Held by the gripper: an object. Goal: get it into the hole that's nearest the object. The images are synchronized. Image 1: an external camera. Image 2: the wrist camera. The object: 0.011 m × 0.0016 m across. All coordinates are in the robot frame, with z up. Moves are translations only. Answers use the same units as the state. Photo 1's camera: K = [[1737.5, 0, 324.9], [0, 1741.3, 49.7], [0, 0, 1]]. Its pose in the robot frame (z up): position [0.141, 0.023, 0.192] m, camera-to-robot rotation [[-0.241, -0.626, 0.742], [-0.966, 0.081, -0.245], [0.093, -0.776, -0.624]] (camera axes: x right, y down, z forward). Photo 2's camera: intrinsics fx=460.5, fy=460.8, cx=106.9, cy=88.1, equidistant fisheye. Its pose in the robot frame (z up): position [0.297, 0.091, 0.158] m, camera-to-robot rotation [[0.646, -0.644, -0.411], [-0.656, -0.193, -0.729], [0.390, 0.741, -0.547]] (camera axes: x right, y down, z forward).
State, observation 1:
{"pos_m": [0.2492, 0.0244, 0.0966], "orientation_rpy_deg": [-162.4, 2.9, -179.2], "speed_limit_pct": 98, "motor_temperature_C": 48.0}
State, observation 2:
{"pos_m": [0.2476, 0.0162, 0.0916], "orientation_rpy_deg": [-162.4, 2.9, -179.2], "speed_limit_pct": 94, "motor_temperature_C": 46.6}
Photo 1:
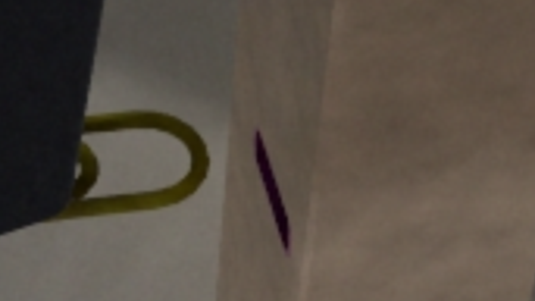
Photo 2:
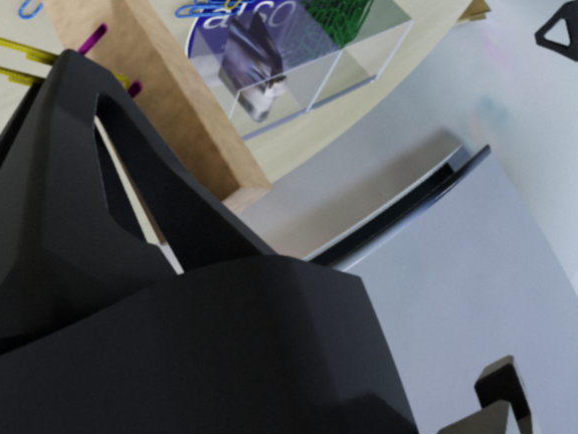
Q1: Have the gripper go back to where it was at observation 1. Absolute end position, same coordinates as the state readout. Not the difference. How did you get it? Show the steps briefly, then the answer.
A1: Now at [0.2476, 0.0162, 0.0916]
Move by [0.0016, 0.0082, 0.0050]
x: 0.2476 + 0.0016 = 0.2492
y: 0.0162 + 0.0082 = 0.0244
z: 0.0916 + 0.0050 = 0.0966
Answer: [0.2492, 0.0244, 0.0966]
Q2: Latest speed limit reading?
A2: 94%
